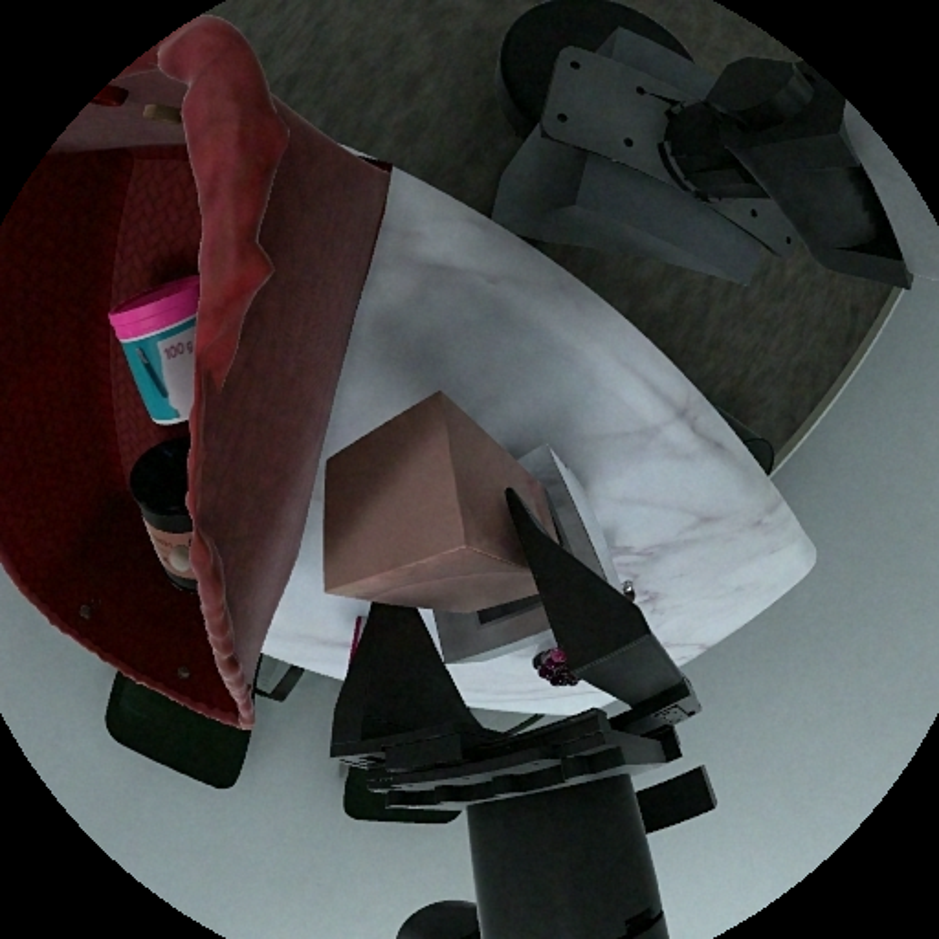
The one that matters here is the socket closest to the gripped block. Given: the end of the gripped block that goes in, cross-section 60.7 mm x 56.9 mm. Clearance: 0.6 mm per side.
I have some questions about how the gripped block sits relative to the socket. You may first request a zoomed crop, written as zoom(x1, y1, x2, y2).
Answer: zoom(330, 380, 690, 740)
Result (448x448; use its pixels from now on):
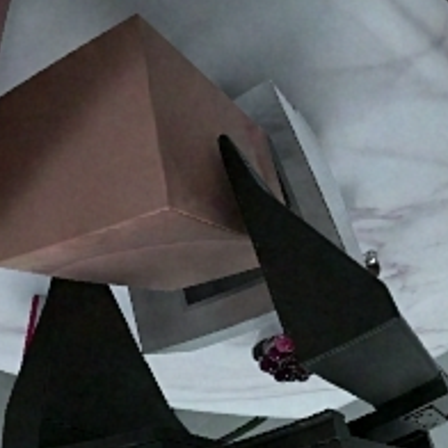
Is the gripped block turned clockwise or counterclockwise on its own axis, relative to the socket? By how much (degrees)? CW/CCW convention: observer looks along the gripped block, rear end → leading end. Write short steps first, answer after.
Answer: Across its leading end, its midline runs from (205, 155) to (231, 275)
Matched to the socket, that would run from (200, 158) to (238, 273)
So it's rolled about 6° clockwise
Final answer: clockwise, 6 degrees
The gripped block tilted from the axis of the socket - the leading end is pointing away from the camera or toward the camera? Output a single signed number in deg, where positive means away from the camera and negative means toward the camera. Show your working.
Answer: If it were straight, the gripped block would be seen about 29° from end-on
It's seen about 28° from end-on
Its rear end leans 29 - 28 = 1° toward the camera, so its leading end points away from the camera
Final answer: 1
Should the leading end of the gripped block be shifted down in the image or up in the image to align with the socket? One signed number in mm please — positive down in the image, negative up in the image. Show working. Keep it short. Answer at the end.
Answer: Leading end at (218, 213), socket at (227, 224)
Gap along the axis ≈ 11.8 mm
Pushed straight in, it lands at (229, 218)
Its miss has a component of 6.4 px up in the image
Scale that way ≈ 2.17 px/mm
Offset = 6.4 / 2.17 = 2.9 mm
Final answer: 2.9
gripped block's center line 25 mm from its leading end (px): (190, 201)
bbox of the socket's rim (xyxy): [159, 141, 311, 305]
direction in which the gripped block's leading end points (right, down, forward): [0.51, 0.37, 0.77]
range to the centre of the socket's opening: 21.1 cm
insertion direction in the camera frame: [0.52, 0.40, 0.75]
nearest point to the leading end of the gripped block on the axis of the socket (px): (216, 219)
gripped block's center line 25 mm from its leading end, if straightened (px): (190, 199)
